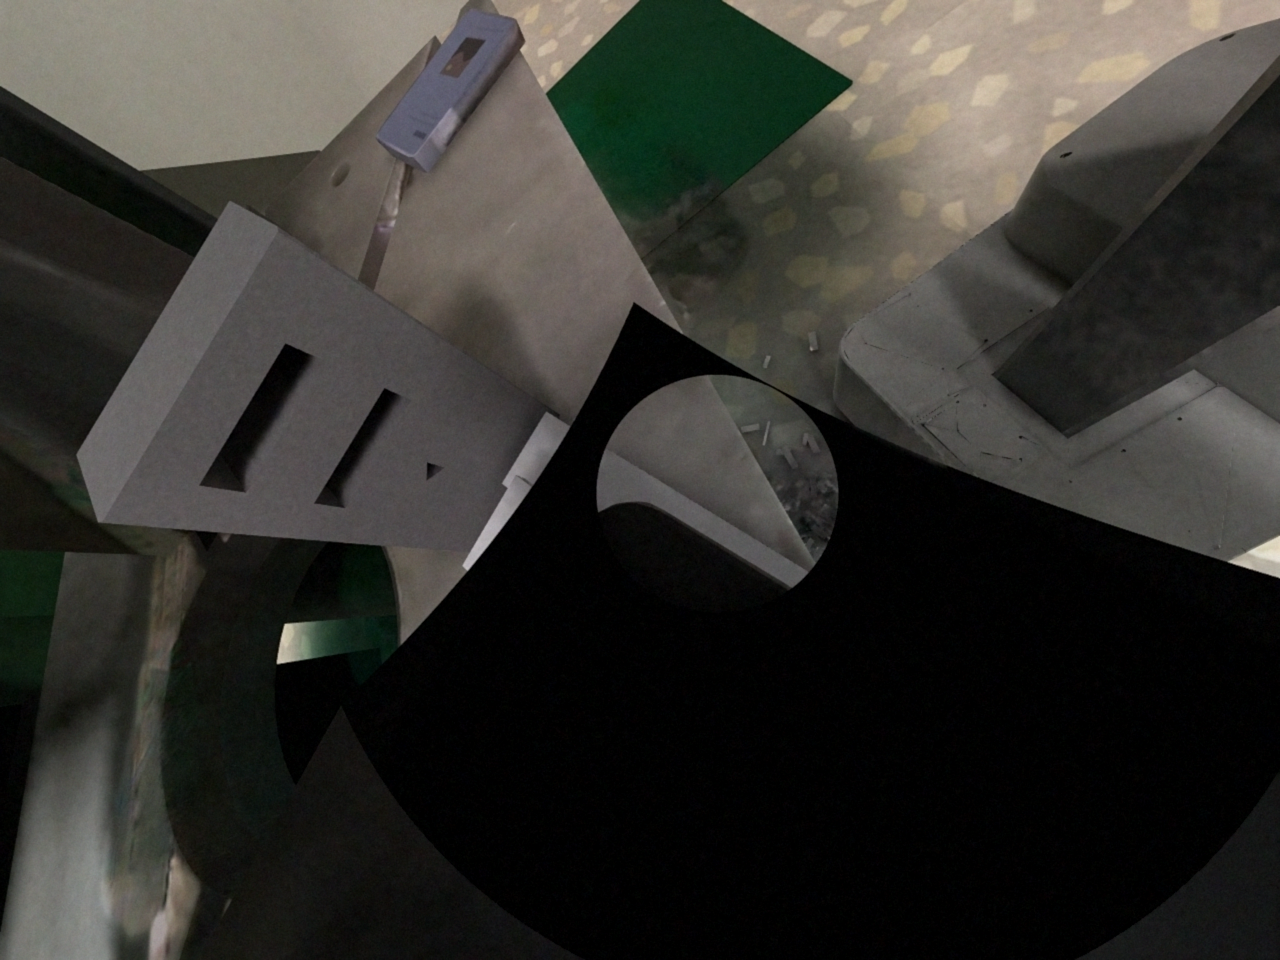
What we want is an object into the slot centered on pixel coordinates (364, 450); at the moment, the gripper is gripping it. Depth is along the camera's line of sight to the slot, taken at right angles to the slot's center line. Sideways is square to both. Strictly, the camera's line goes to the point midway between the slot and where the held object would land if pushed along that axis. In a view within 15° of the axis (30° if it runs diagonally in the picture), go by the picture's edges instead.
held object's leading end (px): [493, 521]
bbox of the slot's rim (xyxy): [313, 387, 411, 508]
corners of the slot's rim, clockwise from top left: [384, 387], [411, 400], [345, 508], [313, 503]
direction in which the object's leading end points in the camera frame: [-0.77, -0.49, 0.42]
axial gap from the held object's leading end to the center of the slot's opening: 34.1 mm
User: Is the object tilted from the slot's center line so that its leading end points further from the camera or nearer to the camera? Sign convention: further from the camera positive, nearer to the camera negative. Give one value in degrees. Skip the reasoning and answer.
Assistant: -1
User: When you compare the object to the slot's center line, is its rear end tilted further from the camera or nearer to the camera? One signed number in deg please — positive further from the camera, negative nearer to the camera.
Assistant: 1
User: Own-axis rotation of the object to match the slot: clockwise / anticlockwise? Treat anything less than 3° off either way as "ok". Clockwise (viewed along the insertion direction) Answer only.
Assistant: ok
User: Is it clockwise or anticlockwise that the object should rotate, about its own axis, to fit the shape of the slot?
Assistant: clockwise
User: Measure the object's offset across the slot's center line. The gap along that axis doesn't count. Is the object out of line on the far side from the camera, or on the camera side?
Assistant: On the far side from the camera, 27.0 mm.
